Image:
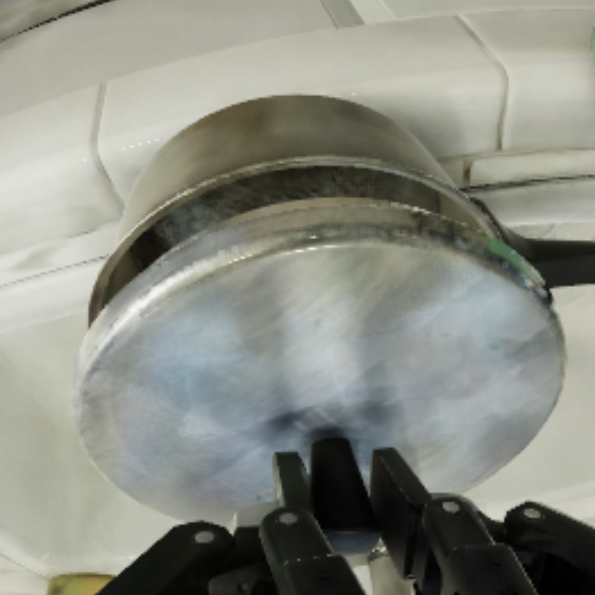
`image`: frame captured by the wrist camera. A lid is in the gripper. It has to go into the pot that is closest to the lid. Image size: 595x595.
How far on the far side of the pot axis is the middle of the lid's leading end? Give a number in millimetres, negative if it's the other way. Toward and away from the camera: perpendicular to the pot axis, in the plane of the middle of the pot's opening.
-12.3
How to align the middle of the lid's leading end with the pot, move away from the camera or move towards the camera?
Away
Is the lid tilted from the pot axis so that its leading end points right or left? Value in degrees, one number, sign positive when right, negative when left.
0
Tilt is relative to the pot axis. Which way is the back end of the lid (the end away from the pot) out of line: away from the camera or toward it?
Toward it
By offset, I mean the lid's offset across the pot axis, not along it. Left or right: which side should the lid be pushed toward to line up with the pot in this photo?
left
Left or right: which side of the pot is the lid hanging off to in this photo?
right
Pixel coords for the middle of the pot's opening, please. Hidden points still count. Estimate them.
[306, 335]
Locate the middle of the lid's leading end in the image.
[318, 375]
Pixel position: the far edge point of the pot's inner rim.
[322, 430]
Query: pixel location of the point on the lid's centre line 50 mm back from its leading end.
[340, 513]
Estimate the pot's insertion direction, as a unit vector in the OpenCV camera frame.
[-0.05, -0.87, 0.48]
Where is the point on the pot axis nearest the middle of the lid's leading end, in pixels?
[316, 395]
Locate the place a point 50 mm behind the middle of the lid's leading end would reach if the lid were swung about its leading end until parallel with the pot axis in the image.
[340, 519]
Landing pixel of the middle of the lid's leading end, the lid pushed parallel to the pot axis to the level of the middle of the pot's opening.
[307, 314]
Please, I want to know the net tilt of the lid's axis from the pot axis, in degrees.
5°
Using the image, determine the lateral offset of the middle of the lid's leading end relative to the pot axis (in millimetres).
12.4 mm
